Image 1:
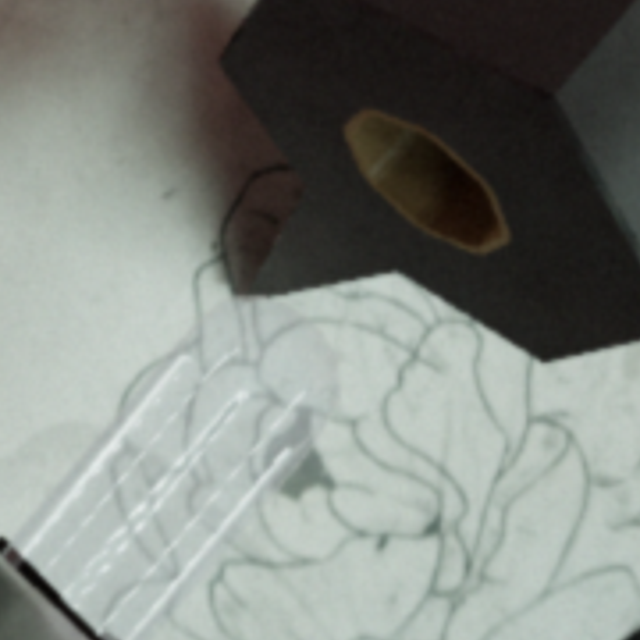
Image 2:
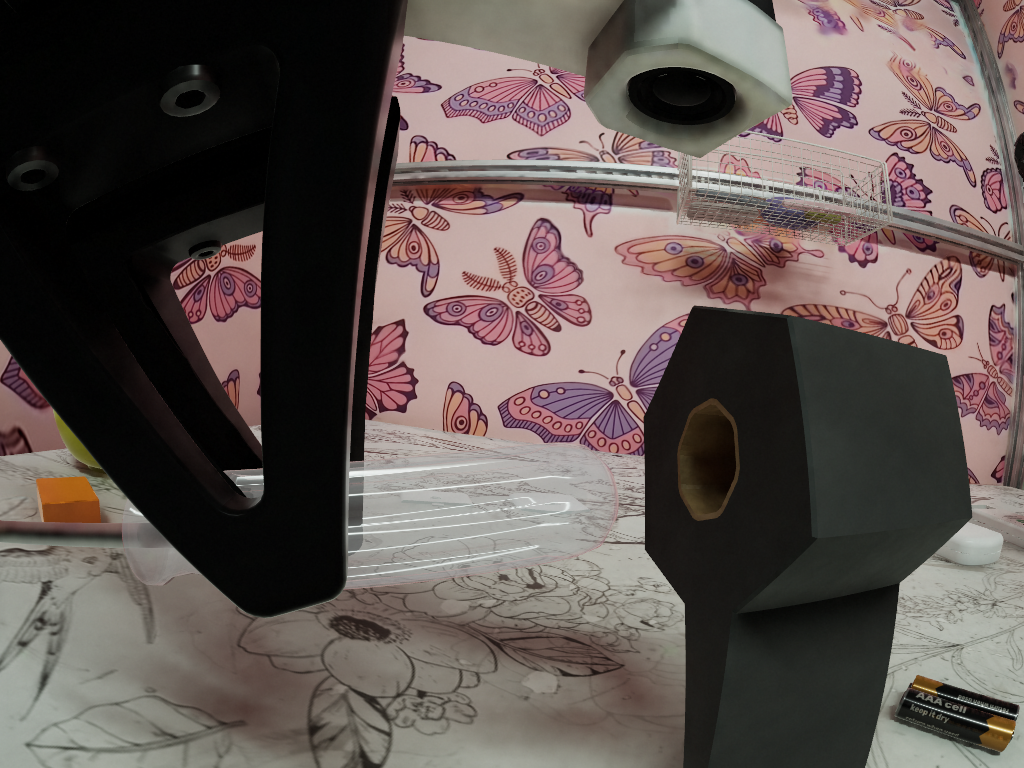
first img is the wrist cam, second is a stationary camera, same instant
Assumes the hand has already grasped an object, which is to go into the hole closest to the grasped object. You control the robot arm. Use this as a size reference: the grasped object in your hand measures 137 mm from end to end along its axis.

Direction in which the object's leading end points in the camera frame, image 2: [0.97, -0.08, 0.24]

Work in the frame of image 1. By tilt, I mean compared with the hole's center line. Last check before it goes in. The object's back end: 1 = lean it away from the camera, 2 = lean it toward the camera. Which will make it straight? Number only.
2

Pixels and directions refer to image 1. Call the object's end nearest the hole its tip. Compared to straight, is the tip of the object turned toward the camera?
Yes
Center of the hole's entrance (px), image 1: (424, 183)
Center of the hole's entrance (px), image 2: (705, 460)
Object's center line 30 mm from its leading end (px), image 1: (126, 532)
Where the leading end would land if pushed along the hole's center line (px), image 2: (709, 495)
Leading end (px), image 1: (306, 319)
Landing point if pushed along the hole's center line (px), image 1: (409, 201)
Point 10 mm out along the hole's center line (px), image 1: (367, 248)
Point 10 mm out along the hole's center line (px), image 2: (655, 457)
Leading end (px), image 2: (609, 492)

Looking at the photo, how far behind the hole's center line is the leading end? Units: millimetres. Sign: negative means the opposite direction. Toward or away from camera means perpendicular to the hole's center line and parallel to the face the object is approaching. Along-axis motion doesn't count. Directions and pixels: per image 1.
6

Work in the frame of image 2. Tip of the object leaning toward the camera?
No
